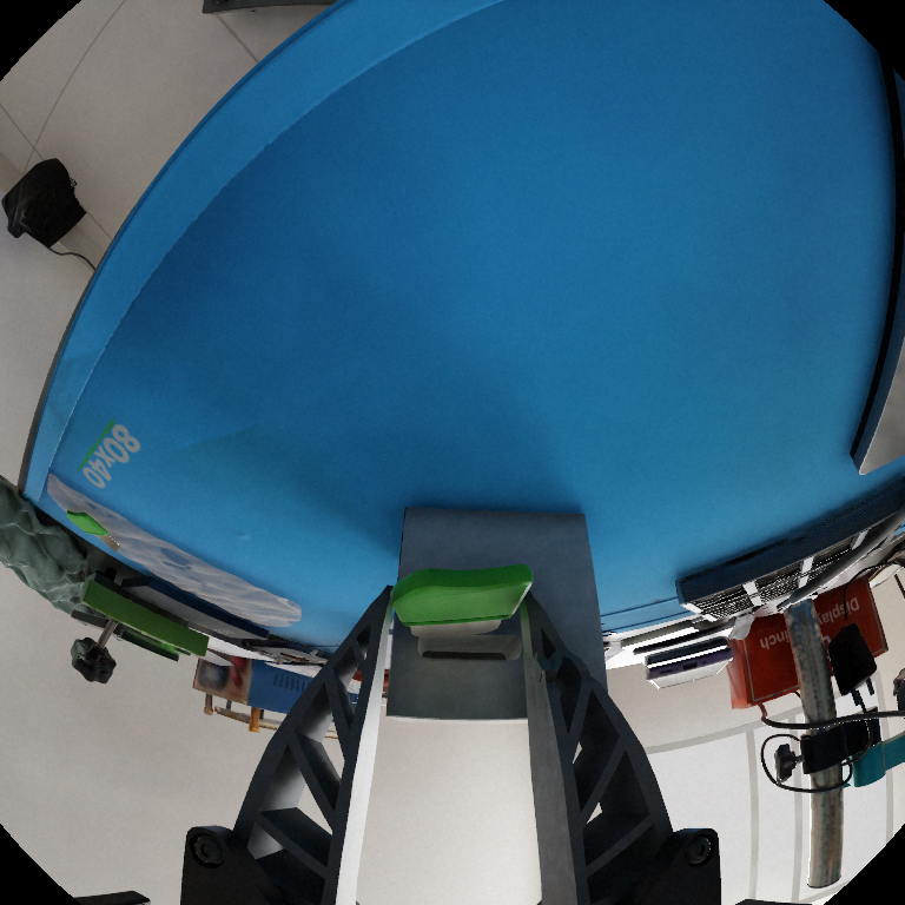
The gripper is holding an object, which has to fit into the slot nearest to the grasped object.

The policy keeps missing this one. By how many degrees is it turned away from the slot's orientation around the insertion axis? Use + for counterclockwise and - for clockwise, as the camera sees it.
6°

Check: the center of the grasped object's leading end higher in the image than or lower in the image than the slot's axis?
Higher

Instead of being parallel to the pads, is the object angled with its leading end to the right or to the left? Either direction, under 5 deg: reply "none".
none
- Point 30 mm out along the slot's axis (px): [481, 620]
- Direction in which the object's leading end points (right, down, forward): [-0.02, 0.64, 0.77]
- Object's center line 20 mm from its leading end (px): [456, 617]
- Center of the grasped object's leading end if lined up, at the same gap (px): [470, 646]
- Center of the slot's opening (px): [470, 647]

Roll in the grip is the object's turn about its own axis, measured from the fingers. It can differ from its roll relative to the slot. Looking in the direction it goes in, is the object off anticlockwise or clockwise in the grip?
anticlockwise

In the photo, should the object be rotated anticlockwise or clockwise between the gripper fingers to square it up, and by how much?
It should be rotated 6° clockwise between the fingers.

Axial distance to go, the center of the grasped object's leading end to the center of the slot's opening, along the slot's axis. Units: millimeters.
Can't tell exactly from nearly end-on: roughly 0 to 5 mm. A look from the side would settle it.
